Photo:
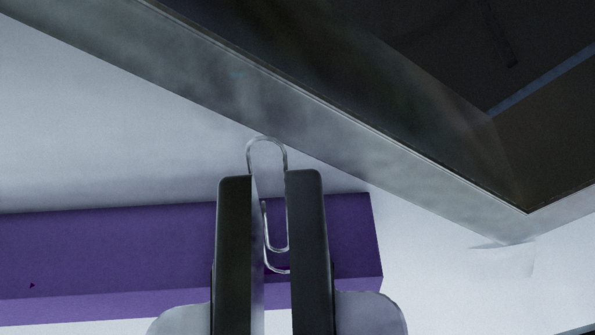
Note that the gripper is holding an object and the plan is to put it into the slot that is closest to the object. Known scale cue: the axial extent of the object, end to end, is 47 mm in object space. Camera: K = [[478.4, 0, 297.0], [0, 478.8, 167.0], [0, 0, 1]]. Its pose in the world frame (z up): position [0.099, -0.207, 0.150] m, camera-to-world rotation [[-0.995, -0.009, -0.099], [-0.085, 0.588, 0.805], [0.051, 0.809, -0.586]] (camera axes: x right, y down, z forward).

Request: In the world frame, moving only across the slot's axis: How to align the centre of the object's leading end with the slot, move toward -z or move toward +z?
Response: -z
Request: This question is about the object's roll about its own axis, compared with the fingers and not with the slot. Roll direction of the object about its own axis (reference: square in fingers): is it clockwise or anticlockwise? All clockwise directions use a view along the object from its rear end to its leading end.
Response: Clockwise
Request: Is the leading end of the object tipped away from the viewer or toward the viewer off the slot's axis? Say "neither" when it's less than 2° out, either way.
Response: Toward
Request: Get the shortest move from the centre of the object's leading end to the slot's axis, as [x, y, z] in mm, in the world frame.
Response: [2.3, 0.3, -1.4]
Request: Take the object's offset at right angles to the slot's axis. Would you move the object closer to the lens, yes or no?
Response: No
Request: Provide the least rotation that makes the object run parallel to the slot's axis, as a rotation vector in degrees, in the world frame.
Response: [-11, -1, 0]
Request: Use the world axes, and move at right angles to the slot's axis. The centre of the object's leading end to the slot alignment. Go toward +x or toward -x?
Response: +x
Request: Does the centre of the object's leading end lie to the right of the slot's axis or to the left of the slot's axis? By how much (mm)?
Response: Right, 2.1 mm
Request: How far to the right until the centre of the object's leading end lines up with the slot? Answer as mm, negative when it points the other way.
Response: -2.1
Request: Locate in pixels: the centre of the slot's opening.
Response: (275, 270)
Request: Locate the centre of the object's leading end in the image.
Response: (284, 273)
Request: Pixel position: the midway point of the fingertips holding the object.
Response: (274, 197)
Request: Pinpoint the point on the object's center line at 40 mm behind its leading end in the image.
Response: (272, 161)
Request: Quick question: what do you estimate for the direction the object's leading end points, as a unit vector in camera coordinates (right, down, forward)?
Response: [0.04, 0.73, 0.68]
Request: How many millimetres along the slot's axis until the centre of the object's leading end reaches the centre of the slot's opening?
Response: 1.0 mm
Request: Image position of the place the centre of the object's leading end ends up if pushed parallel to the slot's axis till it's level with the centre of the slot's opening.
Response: (284, 274)
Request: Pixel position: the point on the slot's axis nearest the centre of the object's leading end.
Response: (275, 268)
